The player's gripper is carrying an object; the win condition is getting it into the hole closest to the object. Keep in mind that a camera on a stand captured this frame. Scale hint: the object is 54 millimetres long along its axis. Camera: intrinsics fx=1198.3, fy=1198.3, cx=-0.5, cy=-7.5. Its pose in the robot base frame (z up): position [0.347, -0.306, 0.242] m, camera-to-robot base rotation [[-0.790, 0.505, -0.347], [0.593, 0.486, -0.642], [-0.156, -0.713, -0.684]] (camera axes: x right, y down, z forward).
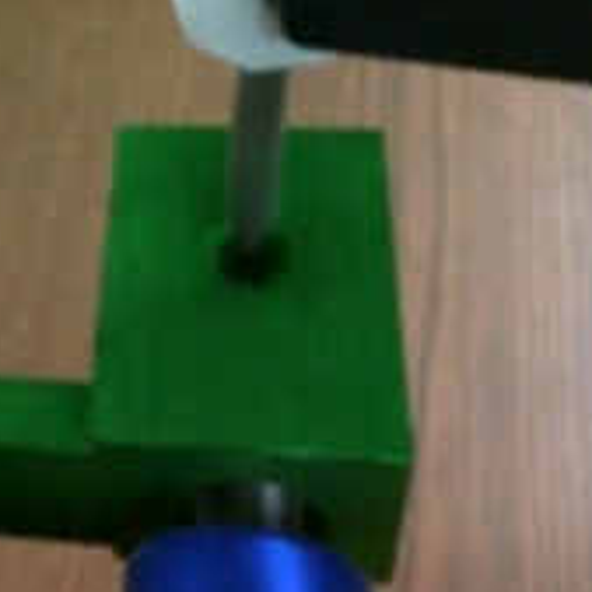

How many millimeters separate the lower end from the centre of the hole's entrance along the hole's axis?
1.2 mm
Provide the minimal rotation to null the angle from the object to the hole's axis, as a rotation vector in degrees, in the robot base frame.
[1, 3, 0]
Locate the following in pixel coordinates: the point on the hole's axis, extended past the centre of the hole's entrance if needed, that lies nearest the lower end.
[246, 244]
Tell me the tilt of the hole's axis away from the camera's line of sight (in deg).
34
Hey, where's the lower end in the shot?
[249, 243]
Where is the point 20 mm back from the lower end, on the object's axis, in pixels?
[258, 106]
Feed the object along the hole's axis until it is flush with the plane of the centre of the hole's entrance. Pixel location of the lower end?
[249, 250]
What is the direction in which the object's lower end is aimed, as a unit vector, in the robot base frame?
[0.06, -0.02, -1.00]
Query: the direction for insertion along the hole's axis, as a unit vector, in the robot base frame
[0.00, 0.00, -1.00]
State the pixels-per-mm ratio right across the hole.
10.4
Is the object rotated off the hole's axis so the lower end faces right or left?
Left
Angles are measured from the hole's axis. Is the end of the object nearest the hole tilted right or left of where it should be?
left
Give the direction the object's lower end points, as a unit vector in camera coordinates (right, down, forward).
[0.10, 0.73, 0.68]
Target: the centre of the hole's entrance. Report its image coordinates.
[246, 251]
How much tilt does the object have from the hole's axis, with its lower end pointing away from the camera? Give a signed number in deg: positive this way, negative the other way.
-1
